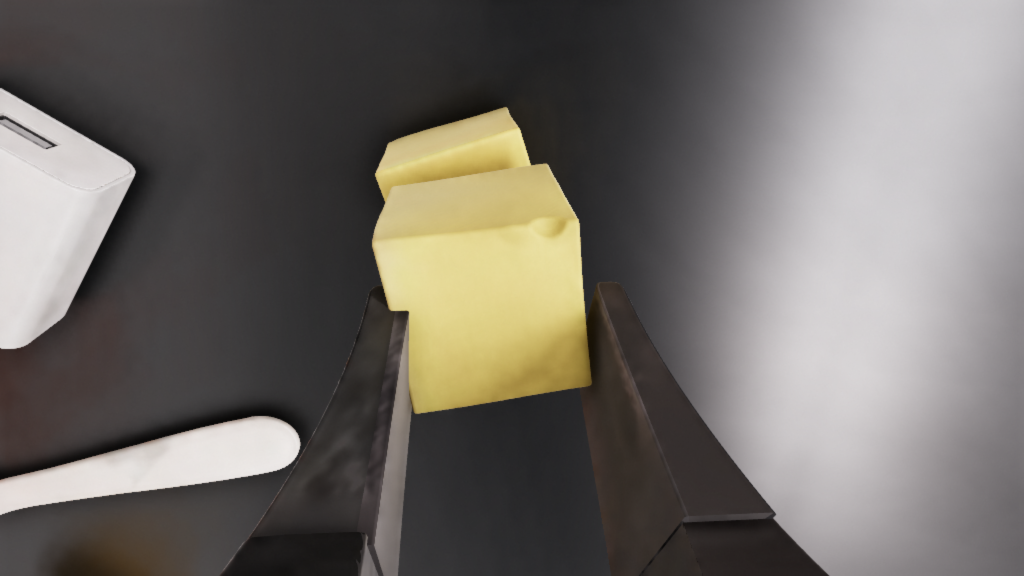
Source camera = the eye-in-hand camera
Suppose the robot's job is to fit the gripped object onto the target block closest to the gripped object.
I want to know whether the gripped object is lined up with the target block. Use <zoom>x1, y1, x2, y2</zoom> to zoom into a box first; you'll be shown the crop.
<zoom>240, 90, 640, 490</zoom>
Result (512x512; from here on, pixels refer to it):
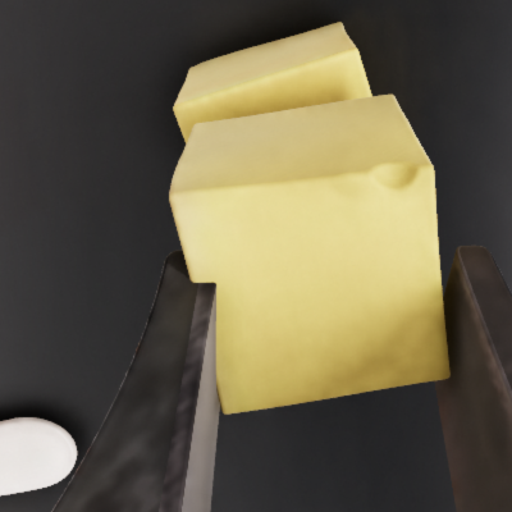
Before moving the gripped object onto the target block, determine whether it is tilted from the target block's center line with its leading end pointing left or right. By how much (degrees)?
1° left
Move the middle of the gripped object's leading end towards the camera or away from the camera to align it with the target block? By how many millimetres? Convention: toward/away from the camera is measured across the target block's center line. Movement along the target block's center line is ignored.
4.0 mm towards
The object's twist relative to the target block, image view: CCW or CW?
CW
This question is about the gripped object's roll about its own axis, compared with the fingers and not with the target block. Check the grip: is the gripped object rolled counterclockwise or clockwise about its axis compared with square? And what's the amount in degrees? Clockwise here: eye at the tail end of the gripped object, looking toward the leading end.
10° counterclockwise
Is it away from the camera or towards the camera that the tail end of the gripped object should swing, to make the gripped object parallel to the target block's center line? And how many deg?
3° towards
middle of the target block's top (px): (294, 168)
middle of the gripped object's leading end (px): (310, 202)
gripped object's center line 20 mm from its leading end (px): (315, 252)
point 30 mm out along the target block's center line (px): (295, 227)
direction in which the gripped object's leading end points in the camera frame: [-0.08, -0.43, 0.90]
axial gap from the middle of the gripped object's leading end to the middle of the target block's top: 8.0 mm
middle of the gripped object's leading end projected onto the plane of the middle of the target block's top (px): (309, 188)
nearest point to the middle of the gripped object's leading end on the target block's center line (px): (294, 181)
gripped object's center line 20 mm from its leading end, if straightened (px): (314, 246)
